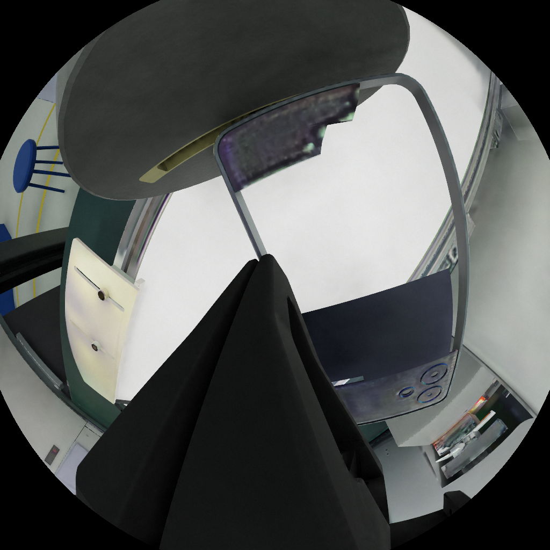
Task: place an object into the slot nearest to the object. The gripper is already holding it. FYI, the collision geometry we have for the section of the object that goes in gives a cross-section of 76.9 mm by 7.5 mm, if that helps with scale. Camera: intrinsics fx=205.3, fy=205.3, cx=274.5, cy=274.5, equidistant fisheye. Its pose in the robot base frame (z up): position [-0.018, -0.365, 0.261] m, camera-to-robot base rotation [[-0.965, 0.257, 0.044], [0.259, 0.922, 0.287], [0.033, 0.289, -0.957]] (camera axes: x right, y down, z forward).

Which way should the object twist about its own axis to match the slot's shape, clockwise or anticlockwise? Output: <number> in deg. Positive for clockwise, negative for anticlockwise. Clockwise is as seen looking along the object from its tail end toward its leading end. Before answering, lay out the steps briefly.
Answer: Across its leading end, its midline runs from (219,135) to (402,74)
Matched to the slot, that would run from (209,127) to (392,84)
So it's rolled about 14° anticlockwise
=> 14

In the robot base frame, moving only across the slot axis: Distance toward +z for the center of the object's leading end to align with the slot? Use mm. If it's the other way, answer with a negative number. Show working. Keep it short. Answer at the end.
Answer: Move to the right ≈ -22.2 mm, along [-0.94, -0.18, 0.30]
Move further from the camera ≈ 6.3 mm, along [-0.29, -0.05, -0.95]
z: -22.2 × 0.3 + 6.3 × -0.95 = -12.6 mm
=> -12.6

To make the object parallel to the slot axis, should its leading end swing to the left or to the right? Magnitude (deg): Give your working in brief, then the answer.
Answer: Leading end at (312,93)
50 mm back along its center line: (370,232)
If it were straight, that would be at (377,229)
The difference has a component of 8.0 px to the left
At about 2.92 px/mm, that's 8.0 / 2.92 = 2.7 mm
Its tail end leans asin(2.7 / 50) = 3° that way, so its leading end points to the right
=> 3° left

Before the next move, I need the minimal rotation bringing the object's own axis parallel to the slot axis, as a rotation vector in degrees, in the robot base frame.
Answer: [0, 0, 3]

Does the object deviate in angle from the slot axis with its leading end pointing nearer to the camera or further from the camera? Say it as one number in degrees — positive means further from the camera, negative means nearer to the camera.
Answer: 1

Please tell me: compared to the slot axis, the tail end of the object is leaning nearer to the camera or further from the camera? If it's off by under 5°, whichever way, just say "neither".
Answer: neither

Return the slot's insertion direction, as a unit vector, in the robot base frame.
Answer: [0.18, -0.98, 0.00]

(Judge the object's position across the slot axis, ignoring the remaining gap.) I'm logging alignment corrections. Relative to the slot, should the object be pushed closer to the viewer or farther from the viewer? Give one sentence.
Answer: It should be pushed farther from the viewer.

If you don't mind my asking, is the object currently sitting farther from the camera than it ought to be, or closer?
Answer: closer

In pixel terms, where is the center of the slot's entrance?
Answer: (253,117)

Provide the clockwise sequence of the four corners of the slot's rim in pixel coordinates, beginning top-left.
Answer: (155,167), (349,83), (341,95), (167,171)

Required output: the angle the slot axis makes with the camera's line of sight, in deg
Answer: 64

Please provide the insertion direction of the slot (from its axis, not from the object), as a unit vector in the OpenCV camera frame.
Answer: [-0.43, -0.86, -0.27]

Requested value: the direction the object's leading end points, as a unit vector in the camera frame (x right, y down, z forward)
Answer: [-0.38, -0.88, -0.27]

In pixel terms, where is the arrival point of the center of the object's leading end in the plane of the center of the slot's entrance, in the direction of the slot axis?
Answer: (305,83)
